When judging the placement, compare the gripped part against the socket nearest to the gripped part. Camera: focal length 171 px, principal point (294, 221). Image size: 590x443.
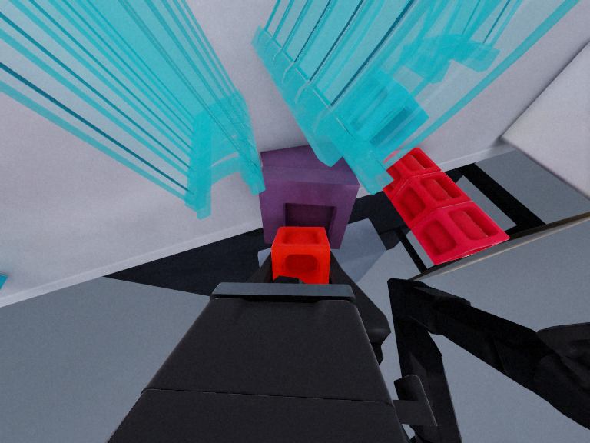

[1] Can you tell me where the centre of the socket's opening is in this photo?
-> (308, 224)

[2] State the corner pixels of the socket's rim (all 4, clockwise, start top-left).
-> (283, 202), (338, 206), (328, 243), (283, 239)

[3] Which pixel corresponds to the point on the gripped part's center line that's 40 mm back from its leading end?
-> (300, 270)

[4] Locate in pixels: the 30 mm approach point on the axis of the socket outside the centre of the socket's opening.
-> (307, 248)

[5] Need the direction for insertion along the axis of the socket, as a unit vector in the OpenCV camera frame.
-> [0.08, -0.66, 0.74]

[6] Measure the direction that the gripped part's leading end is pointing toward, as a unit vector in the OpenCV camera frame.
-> [0.06, -0.33, 0.94]

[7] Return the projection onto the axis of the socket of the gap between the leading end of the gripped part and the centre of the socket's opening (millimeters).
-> 12.2 mm

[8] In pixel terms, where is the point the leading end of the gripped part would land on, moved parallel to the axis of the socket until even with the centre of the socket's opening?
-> (302, 237)

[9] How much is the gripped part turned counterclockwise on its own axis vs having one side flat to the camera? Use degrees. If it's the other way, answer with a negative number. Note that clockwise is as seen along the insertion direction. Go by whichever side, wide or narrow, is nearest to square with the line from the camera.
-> 2.6

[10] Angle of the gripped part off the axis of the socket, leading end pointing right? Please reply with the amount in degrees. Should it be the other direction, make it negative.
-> -0.9

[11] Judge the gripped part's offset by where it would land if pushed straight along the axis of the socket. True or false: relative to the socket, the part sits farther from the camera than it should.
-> True

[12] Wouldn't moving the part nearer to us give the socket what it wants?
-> Yes

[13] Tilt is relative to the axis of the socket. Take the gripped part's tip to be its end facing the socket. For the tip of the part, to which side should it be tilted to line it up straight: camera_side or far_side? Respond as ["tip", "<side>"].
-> ["tip", "camera_side"]
